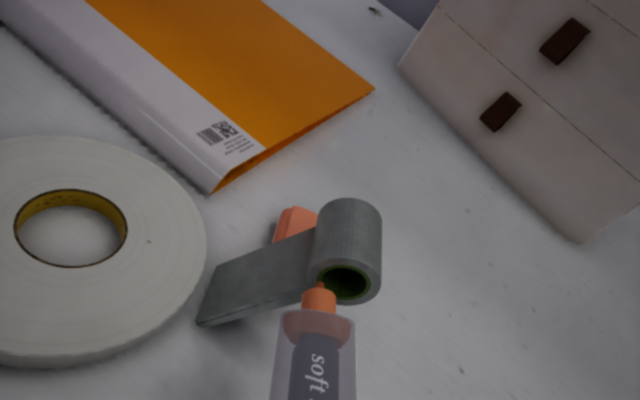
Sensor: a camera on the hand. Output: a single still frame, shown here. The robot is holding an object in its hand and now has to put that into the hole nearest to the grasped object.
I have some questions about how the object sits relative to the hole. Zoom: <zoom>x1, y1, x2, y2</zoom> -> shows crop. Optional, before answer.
<zoom>220, 200, 420, 400</zoom>
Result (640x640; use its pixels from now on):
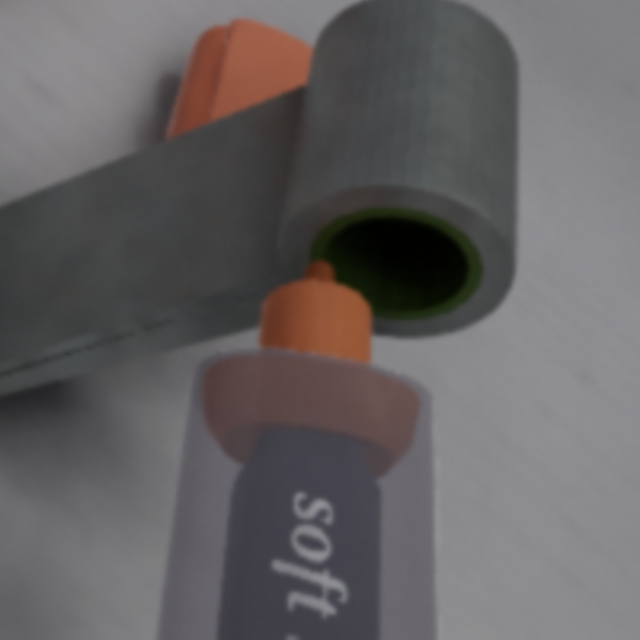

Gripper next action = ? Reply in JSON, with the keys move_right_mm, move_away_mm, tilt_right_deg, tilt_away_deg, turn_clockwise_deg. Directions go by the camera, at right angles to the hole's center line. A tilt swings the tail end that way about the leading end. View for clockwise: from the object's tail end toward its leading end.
{"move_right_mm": 8.3, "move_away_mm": -0.6, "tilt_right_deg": -4, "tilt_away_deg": -1, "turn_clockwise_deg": 0}
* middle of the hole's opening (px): (395, 265)
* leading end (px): (320, 263)
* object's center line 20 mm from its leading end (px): (311, 423)
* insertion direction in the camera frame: [0.12, -0.64, 0.76]
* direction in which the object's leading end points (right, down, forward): [0.04, -0.65, 0.76]
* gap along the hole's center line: 1 mm
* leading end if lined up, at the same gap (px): (395, 270)
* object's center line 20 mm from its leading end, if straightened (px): (296, 420)
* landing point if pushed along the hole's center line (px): (320, 259)
